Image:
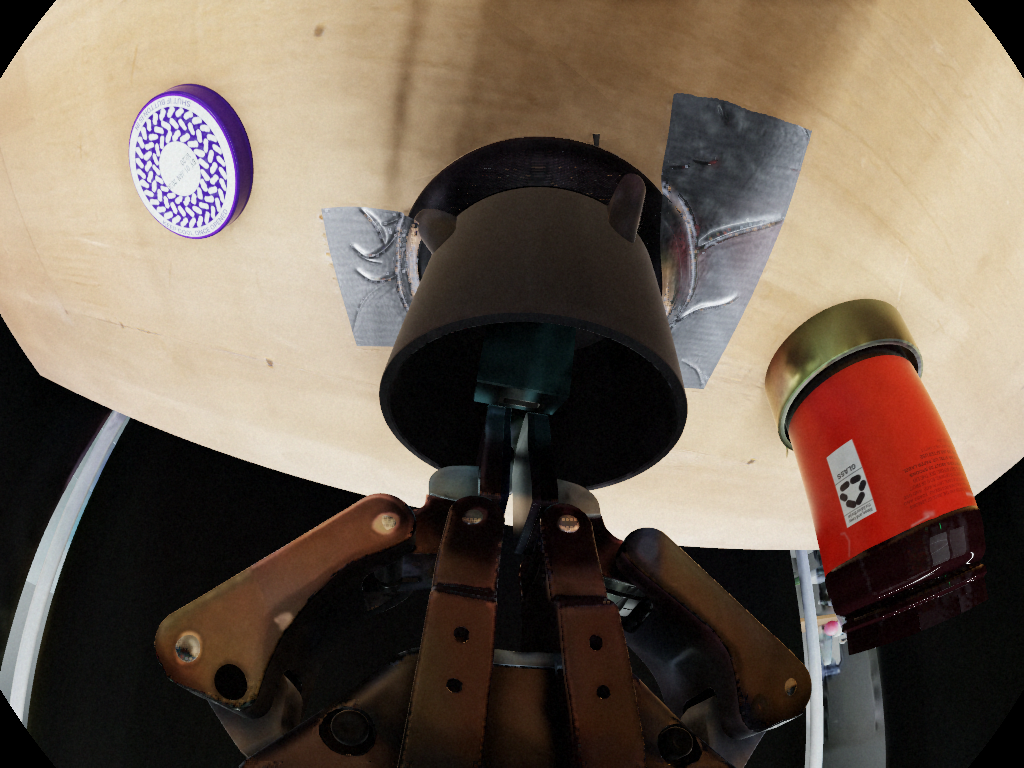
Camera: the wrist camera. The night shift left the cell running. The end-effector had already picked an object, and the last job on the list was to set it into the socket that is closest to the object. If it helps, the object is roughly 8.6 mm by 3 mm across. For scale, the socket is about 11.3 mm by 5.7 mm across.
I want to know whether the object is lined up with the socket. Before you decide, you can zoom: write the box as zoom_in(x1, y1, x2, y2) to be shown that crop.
zoom_in(470, 370, 570, 470)
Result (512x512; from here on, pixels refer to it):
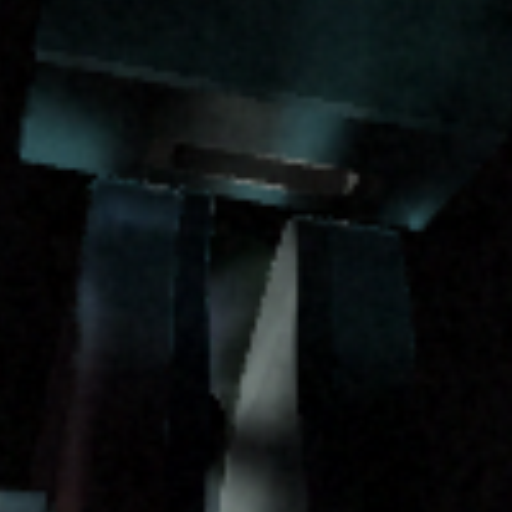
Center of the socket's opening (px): (262, 170)
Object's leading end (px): (221, 223)
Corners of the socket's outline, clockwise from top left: (176, 142), (361, 174), (343, 197), (166, 166)
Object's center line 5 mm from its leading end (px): (211, 297)
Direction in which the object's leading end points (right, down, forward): [0.13, -0.94, 0.32]
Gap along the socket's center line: 1 mm
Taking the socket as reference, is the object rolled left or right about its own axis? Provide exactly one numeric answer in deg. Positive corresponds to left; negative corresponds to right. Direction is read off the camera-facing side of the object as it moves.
11
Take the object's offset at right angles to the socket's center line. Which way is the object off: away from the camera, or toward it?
away
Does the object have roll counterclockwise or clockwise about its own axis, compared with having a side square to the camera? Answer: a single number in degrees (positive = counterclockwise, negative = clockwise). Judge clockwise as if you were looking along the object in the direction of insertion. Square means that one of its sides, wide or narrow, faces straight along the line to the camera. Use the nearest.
6
